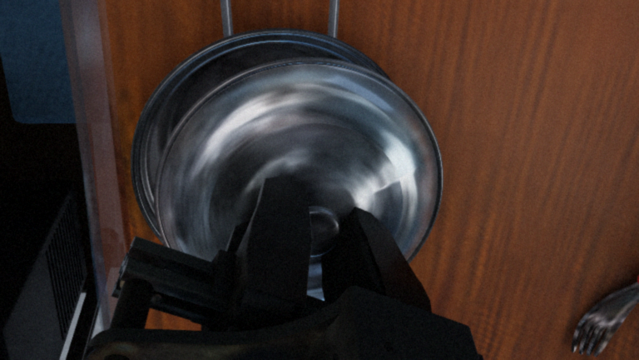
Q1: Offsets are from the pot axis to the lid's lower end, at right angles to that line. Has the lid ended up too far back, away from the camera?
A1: Yes
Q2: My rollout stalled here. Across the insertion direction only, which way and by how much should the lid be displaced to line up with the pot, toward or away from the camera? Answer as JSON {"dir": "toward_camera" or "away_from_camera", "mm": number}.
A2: {"dir": "toward_camera", "mm": 4.0}
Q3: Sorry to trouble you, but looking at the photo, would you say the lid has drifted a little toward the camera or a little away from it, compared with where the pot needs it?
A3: away
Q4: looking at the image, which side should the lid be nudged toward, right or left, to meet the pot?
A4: left
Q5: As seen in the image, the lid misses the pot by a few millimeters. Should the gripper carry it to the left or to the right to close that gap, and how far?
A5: To the left, 5.0 mm
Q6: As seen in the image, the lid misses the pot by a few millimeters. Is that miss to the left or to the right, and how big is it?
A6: To the right, 5.0 mm
